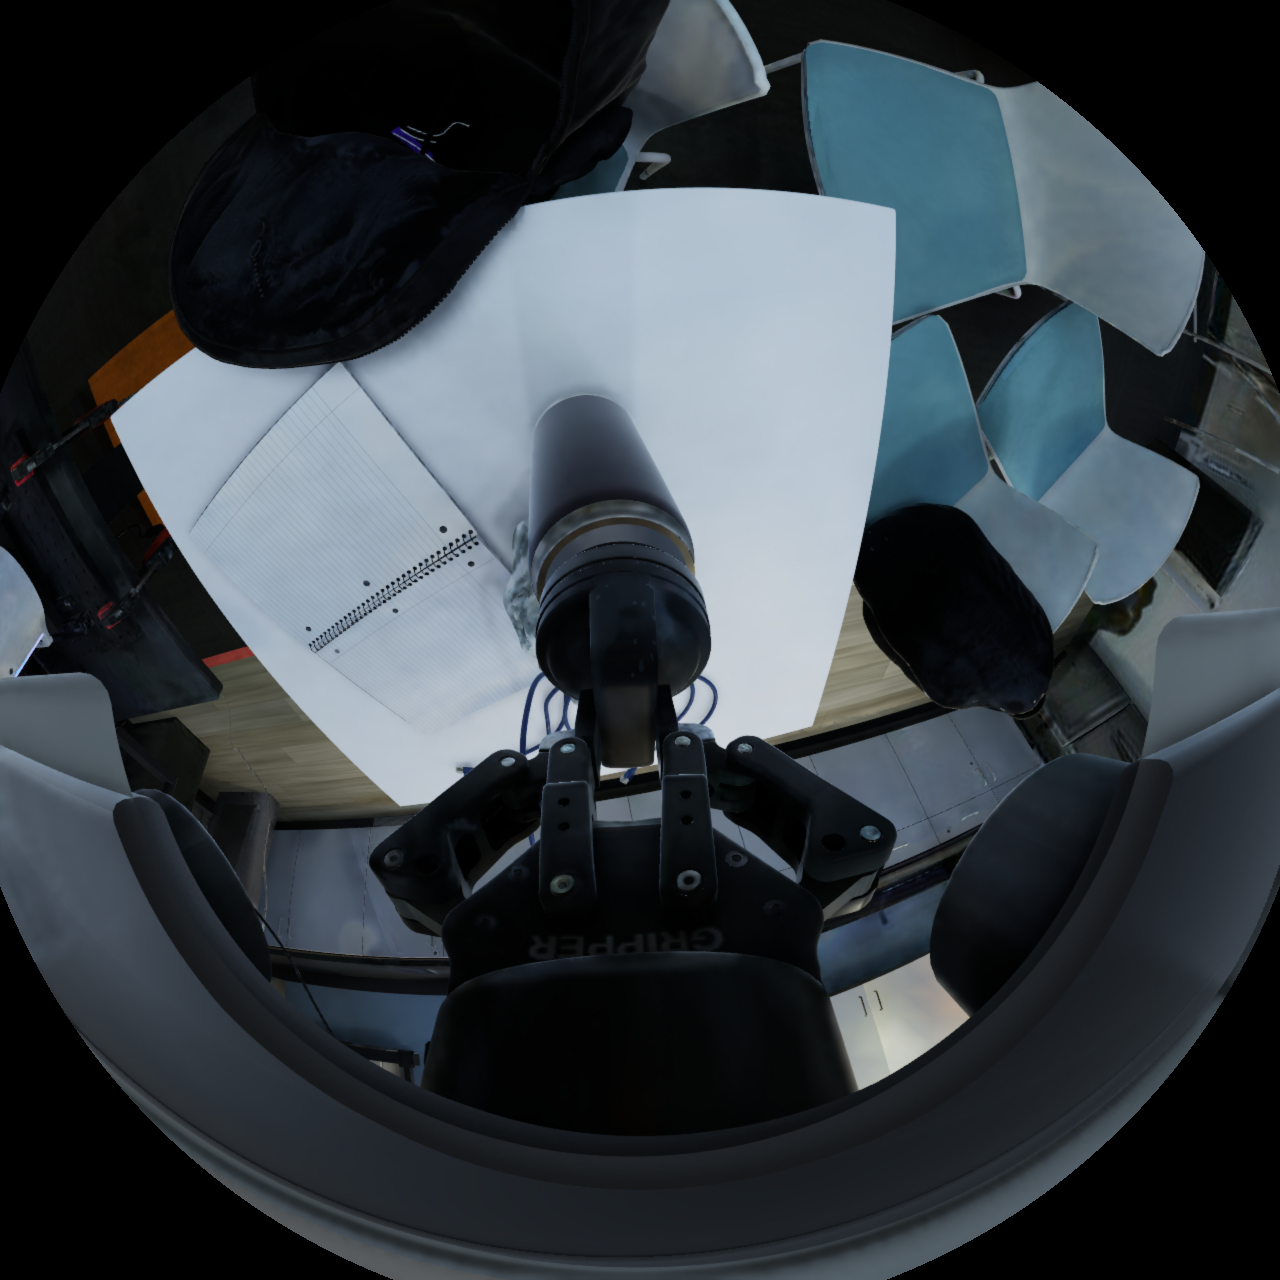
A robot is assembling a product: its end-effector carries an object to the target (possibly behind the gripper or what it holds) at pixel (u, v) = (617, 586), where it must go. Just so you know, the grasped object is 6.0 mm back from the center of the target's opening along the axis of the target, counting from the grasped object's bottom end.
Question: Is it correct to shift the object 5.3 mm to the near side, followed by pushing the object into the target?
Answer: Not yet. Tilt the object's back end 7.1° right, pivoting on its leading end. Then make that move, and slide it straight in.
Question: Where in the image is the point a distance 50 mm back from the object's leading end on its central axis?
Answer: (624, 681)
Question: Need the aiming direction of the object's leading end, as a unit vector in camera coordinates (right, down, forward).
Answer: [-0.05, -0.70, 0.72]
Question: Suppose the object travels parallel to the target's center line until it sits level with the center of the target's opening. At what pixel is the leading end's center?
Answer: (620, 594)
